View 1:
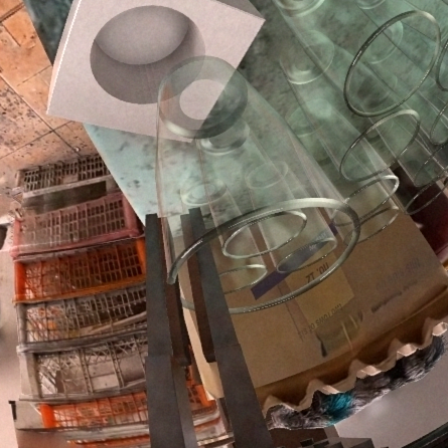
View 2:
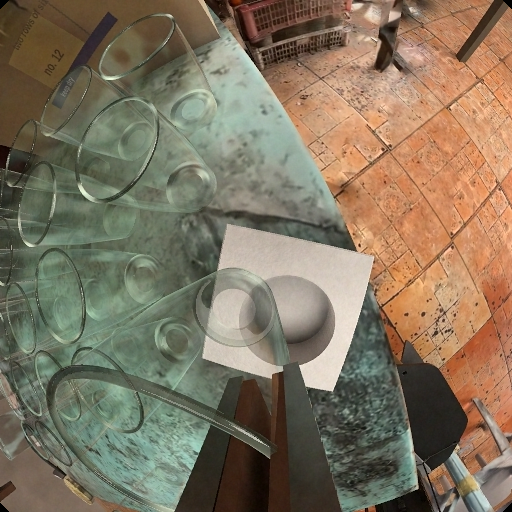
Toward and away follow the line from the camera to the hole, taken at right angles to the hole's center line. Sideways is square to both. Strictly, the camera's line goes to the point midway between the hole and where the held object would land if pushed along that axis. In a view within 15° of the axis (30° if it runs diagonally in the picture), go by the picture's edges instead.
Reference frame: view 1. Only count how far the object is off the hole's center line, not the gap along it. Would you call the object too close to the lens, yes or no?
No

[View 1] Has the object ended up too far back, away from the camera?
Yes

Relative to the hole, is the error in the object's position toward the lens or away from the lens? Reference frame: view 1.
Away from the lens

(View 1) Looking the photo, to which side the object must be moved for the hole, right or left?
Left

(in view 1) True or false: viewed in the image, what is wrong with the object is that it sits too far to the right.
True

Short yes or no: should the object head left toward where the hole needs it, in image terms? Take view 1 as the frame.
Yes

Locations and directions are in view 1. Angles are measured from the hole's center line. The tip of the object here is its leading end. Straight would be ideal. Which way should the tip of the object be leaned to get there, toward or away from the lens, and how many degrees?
Toward the lens, 9°

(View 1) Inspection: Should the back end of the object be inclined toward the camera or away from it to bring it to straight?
The back end should be inclined 9° away from the camera.
